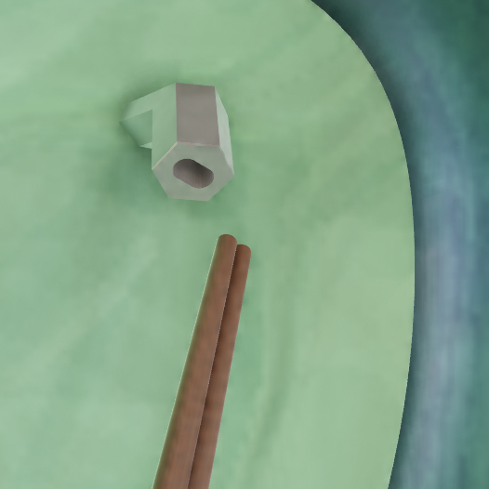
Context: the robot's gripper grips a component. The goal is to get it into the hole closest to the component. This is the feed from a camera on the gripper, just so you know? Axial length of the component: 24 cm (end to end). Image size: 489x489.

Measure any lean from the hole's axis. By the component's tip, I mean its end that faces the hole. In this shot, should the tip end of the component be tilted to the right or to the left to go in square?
It should be tilted to the left.
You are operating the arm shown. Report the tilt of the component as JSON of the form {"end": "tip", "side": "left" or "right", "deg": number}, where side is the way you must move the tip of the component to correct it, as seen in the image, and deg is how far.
{"end": "tip", "side": "left", "deg": 14}
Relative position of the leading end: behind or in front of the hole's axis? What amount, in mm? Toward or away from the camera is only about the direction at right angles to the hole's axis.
in front, 2.3 mm
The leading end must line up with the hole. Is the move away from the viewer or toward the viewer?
away
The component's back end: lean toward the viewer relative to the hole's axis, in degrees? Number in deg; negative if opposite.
-2
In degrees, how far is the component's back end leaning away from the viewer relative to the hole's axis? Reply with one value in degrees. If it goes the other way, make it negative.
2
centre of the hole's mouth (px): (193, 173)
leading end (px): (234, 244)
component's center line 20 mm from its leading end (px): (216, 328)
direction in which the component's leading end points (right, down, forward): [0.23, -0.76, 0.60]
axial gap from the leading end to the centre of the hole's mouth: 24.5 mm
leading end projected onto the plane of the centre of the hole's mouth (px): (226, 163)
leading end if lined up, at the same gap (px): (196, 254)
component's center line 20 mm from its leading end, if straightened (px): (243, 327)
